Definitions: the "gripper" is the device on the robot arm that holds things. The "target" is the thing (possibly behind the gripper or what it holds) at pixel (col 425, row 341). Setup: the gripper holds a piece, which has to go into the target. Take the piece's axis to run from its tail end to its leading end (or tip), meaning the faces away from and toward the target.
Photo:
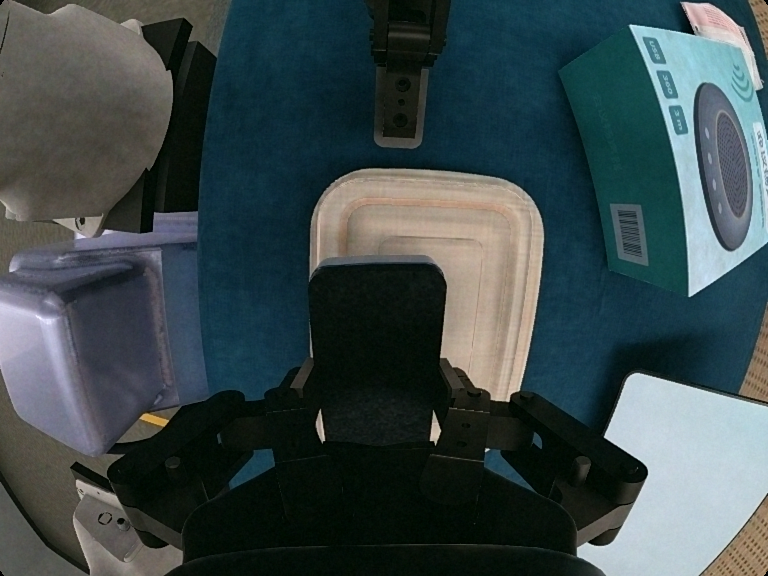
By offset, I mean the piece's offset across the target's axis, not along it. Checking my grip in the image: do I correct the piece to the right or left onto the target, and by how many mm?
Right, 28 mm
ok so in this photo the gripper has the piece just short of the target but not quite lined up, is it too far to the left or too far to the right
too far to the left
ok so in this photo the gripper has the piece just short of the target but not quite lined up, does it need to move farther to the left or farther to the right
farther to the right
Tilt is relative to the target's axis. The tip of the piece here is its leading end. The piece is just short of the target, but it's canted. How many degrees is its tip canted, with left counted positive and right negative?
-1.6°
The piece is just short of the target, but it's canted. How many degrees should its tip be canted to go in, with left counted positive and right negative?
+1.6°
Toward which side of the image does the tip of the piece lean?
Right
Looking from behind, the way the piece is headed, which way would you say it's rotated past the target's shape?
Counterclockwise.
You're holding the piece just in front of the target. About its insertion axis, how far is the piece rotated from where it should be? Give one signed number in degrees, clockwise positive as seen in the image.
-1.9°
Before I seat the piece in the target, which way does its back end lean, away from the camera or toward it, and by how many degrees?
Away from the camera, by 7.4 degrees.
